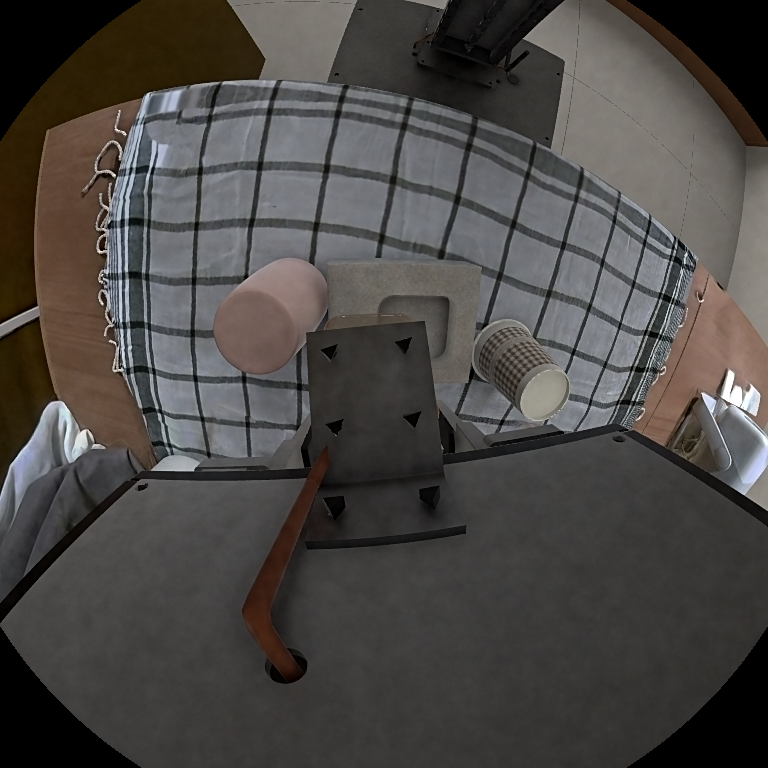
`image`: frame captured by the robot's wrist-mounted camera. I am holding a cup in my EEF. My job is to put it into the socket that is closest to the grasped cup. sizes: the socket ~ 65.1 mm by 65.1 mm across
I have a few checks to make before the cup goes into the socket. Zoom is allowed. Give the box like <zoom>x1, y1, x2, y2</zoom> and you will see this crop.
<zoom>170, 230, 500, 560</zoom>
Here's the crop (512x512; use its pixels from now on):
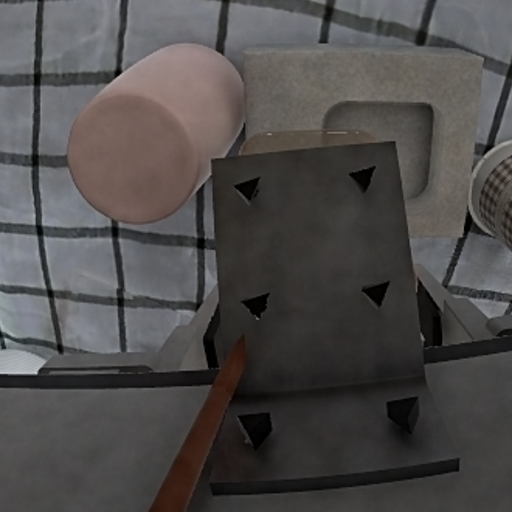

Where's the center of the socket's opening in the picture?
(382, 161)

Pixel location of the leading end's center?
(311, 194)

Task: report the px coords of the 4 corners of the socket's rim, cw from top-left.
(322, 100), (446, 103), (435, 216), (321, 217)

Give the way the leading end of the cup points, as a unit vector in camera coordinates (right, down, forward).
[-0.08, -0.54, 0.84]

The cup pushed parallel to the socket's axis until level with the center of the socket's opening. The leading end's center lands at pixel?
(309, 169)

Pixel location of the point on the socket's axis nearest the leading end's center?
(394, 185)

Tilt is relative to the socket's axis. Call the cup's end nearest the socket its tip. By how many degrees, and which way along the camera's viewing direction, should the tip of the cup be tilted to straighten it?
5° away from the camera

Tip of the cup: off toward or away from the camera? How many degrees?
Toward, 5°

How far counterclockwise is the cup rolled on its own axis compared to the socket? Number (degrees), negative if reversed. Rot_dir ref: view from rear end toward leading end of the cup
1

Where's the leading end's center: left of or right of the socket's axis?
Left

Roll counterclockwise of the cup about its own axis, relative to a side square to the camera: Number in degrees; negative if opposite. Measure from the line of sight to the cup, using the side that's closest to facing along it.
-3

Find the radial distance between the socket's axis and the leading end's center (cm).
3.90
